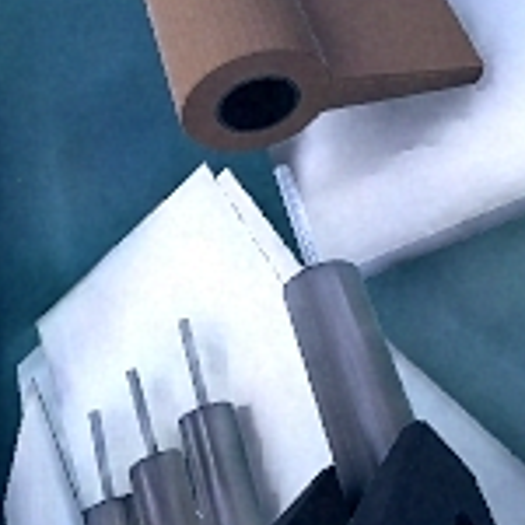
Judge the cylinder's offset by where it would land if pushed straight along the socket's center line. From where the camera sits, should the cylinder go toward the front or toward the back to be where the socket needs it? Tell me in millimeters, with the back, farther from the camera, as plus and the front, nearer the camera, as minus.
-2.2 mm
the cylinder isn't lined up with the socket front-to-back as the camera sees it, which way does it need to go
forward, toward the camera
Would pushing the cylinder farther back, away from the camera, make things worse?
Yes
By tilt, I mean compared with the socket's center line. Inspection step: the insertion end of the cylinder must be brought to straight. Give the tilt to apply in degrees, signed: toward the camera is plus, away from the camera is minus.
5°
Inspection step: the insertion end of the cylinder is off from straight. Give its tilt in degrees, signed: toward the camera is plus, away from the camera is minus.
-5°
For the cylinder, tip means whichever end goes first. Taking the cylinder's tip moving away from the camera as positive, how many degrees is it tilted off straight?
5°
